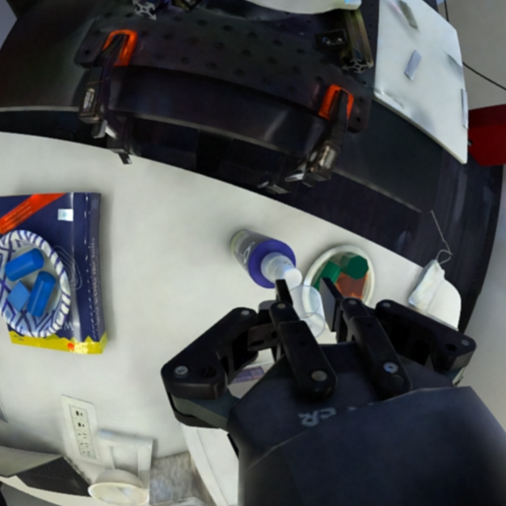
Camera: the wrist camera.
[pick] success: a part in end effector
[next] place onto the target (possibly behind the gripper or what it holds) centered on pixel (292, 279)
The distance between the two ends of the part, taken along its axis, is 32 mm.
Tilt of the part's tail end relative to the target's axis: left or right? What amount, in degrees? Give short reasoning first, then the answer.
Leading end at (302, 302)
30 mm back along its center line: (309, 325)
If it were straight, that would be at (322, 320)
The difference has a component of 12.0 px left
At about 1.54 px/mm, that's 12.0 / 1.54 = 7.8 mm
Its tail end leans asin(7.8 / 30) = 15° that way, so its leading end points right
Answer: Left, 15°
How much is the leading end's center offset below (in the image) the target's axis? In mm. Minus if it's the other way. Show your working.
Leading end at (302, 302), target at (292, 279)
Gap along the axis ≈ 36.2 mm
Pushed straight on, it lands at (284, 286)
Its miss has a component of 6.3 px toward the bottom of the picture
Scale that way ≈ 1.18 px/mm
Offset = 6.3 / 1.18 = 5.3 mm
Answer: 5.3
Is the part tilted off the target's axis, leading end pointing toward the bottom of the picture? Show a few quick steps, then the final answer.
Leading end at (302, 302)
30 mm back along its center line: (309, 325)
If it were straight, that would be at (322, 320)
The difference has a component of 4.3 px toward the bottom of the picture
At about 1.55 px/mm, that's 4.3 / 1.55 = 2.8 mm
Its tail end leans asin(2.8 / 30) = 5° that way, so its leading end points toward the top of the picture
Answer: No
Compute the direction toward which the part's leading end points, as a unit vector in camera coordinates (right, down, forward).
[0.03, -0.33, 0.94]
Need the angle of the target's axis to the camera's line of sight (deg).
27°
